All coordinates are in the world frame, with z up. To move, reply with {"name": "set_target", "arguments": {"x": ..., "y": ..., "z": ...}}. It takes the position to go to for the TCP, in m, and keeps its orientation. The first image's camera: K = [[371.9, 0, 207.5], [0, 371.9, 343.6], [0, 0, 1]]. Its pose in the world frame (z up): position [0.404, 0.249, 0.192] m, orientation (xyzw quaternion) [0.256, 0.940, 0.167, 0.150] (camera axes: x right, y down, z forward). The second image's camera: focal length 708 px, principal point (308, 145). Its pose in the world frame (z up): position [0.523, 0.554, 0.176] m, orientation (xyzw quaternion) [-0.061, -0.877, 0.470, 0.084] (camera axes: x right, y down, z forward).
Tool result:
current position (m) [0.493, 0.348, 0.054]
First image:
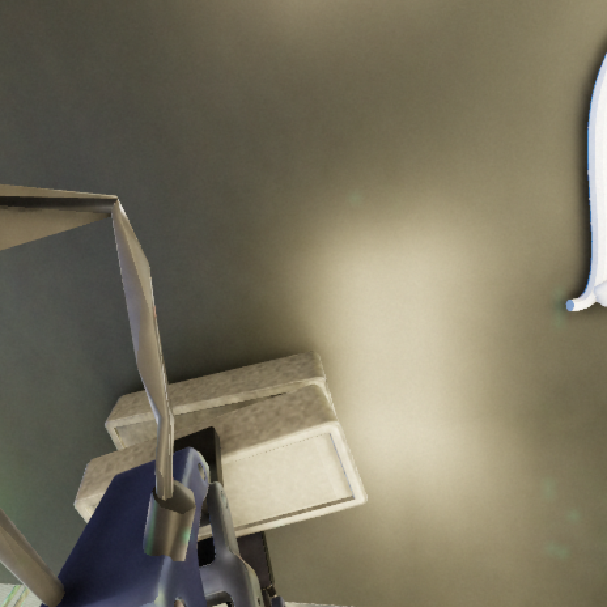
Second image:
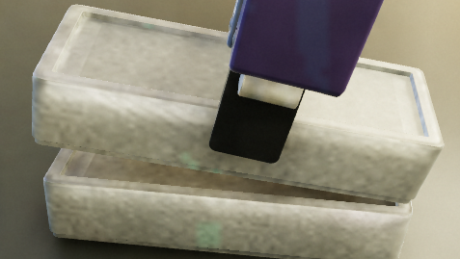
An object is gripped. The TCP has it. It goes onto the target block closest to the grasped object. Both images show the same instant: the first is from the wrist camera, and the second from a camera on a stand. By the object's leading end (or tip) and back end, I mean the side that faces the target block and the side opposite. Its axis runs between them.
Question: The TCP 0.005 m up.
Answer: {"name": "set_target", "arguments": {"x": 0.493, "y": 0.348, "z": 0.059}}
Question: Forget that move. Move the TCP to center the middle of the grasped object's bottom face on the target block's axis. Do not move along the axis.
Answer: {"name": "set_target", "arguments": {"x": 0.491, "y": 0.346, "z": 0.054}}
